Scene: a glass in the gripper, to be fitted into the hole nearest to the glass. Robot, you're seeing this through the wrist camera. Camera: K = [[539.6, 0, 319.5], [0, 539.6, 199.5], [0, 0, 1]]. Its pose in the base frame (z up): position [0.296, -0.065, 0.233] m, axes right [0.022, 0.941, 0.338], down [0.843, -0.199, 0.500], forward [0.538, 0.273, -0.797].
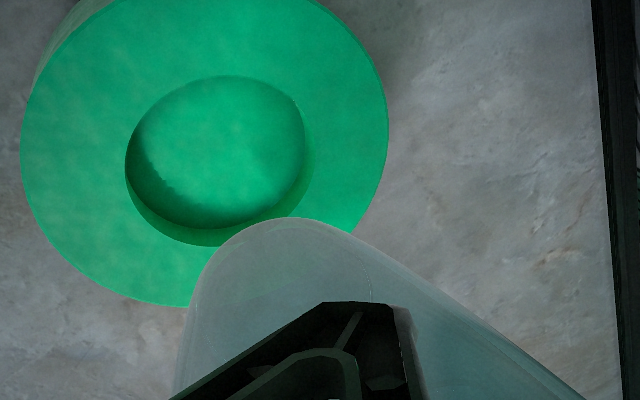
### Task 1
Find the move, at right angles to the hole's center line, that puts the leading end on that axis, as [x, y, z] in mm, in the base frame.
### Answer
[-33.2, -8.5, 0.0]

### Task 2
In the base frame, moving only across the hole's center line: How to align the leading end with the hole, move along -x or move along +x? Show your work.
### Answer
Move right ≈ -0.2 mm, along [-0.24, 0.97, 0.00]
Move farther from the camera ≈ -34.3 mm, along [0.97, 0.24, 0.00]
x: -0.2 × -0.24 + -34.3 × 0.97 = -33.2 mm
Answer: -x

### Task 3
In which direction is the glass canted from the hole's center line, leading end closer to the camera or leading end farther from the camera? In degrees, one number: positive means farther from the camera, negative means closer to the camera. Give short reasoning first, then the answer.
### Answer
If it were straight, the glass would be seen about 44° from end-on
It's seen about 30° from end-on
Its back end leans 44 - 30 = 14° closer to the camera, so its leading end points farther from the camera
Answer: 14

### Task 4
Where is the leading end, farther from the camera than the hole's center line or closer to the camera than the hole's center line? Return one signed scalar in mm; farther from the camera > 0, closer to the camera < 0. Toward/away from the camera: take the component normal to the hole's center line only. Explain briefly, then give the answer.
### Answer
Leading end at (284, 299), hole at (225, 168)
Gap along the axis ≈ 31.2 mm
Pushed straight in, it lands at (259, 244)
Its miss has a component of 83.0 px farther from the camera
Scale that way ≈ 2.42 px/mm
Offset = 83.0 / 2.42 = 34.3 mm
Answer: 34.3

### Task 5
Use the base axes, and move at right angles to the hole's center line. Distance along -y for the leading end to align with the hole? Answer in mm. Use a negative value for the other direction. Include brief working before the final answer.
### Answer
Move right ≈ -0.2 mm, along [-0.24, 0.97, 0.00]
Move farther from the camera ≈ -34.3 mm, along [0.97, 0.24, 0.00]
y: -0.2 × 0.97 + -34.3 × 0.24 = -8.4 mm
Answer: 8.4

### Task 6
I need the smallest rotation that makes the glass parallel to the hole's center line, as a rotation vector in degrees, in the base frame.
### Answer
[-4, 14, 0]
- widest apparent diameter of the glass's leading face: 180 px
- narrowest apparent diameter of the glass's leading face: 156 px
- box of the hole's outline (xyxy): [125, 75, 315, 246]
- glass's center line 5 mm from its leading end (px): (287, 307)
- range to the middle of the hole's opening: 17.8 cm
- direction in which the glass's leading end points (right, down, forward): [-0.26, -0.29, 0.92]
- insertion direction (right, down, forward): [-0.34, -0.50, 0.80]
